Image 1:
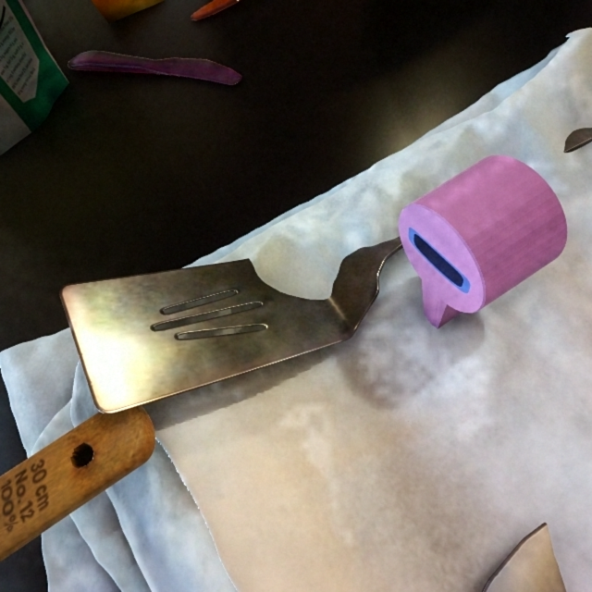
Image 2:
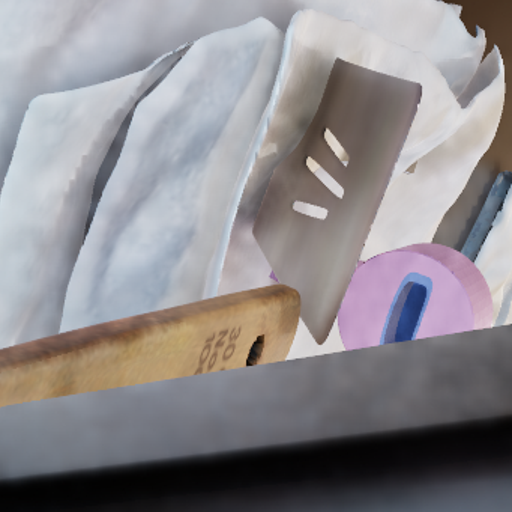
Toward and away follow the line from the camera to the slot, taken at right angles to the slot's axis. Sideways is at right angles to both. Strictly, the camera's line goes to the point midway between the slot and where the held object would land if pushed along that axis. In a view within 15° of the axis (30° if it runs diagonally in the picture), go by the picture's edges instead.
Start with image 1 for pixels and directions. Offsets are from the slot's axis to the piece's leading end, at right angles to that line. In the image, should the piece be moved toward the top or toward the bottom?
Bottom

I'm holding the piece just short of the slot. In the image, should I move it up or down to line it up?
down

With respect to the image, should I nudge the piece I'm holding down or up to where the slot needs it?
down

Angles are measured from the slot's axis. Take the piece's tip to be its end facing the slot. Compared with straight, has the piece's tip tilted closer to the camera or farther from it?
Closer to the camera.

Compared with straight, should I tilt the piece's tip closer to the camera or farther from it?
Farther from the camera.

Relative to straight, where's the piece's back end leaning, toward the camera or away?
It's leaning away from the camera.

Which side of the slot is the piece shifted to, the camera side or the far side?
The far side, 7.9 mm.
